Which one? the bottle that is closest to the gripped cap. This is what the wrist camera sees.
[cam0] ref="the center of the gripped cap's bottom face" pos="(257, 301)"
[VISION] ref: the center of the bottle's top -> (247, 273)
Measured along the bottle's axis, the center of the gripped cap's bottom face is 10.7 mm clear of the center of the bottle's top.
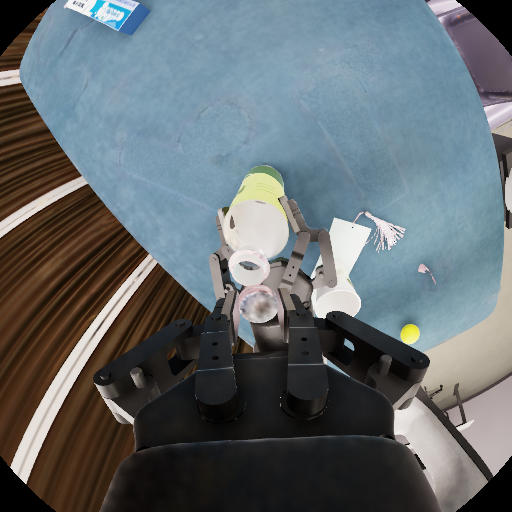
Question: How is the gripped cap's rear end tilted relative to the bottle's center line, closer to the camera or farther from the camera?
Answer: closer
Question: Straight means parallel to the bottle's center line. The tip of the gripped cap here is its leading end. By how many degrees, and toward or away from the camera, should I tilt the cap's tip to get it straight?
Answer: 13 degrees, toward the camera.
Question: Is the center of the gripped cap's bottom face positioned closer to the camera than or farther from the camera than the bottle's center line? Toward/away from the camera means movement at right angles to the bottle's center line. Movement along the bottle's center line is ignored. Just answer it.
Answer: farther
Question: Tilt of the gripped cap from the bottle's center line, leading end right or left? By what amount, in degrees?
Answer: left, 7 degrees
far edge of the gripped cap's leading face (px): (254, 316)
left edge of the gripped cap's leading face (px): (238, 298)
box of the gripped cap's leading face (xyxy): [238, 284, 277, 316]
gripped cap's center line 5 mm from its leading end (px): (258, 305)
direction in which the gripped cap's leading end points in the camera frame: [-0.01, -0.38, 0.93]
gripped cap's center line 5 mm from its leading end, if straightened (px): (256, 306)
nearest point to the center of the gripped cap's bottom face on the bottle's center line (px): (245, 283)
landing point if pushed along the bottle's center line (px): (259, 291)
